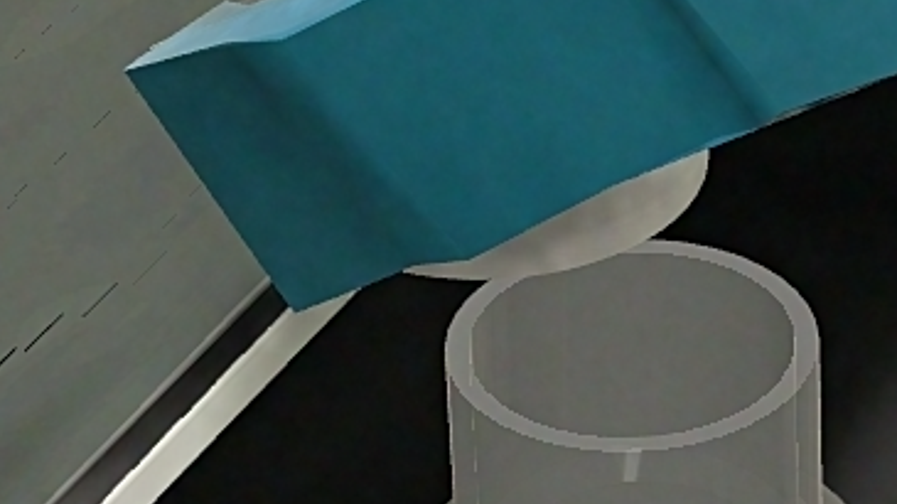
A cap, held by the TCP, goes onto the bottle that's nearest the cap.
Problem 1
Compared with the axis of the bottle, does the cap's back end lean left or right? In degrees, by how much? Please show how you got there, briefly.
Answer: Bottom at [491, 158]
10 mm back along its center line: [487, 69]
If it were straight, that would be at [486, 69]
The difference has a component of 1.1 px right
At about 10.57 px/mm, that's 1.1 / 10.57 = 0.1 mm
Its back end leans asin(0.1 / 10) = 1° that way, so its bottom points left
Answer: right, 1°
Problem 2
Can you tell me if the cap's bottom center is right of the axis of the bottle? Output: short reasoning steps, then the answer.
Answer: Bottom at [491, 158], bottle at [631, 342]
Gap along the axis ≈ 9.1 mm
Pushed straight on, it lands at [495, 238]
Its miss has a component of 130.8 px left
Scale that way ≈ 10.53 px/mm
Offset = 130.8 / 10.53 = 12.4 mm
Answer: no
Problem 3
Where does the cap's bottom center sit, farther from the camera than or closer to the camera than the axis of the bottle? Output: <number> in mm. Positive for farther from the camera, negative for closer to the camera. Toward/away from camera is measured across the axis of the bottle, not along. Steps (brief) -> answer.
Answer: Bottom at [491, 158], bottle at [631, 342]
Gap along the axis ≈ 9.1 mm
Pushed straight on, it lands at [495, 238]
Its miss has a component of 110.3 px farther from the camera
Scale that way ≈ 5.88 px/mm
Offset = 110.3 / 5.88 = 18.8 mm
Answer: 18.8
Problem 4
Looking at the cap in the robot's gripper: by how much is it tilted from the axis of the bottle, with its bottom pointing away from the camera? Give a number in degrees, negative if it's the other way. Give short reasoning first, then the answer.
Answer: If it were straight, the cap would be seen about 57° from end-on
It's seen about 58° from end-on
Its back end leans 58 - 57 = 1° farther from the camera, so its bottom points closer to the camera
Answer: -1
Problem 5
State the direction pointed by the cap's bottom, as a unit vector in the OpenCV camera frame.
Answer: [0.03, 0.85, 0.52]
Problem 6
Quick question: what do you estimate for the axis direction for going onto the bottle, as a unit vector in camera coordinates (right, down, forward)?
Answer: [0.04, 0.85, 0.52]
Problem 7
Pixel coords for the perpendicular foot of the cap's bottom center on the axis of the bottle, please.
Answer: [628, 261]
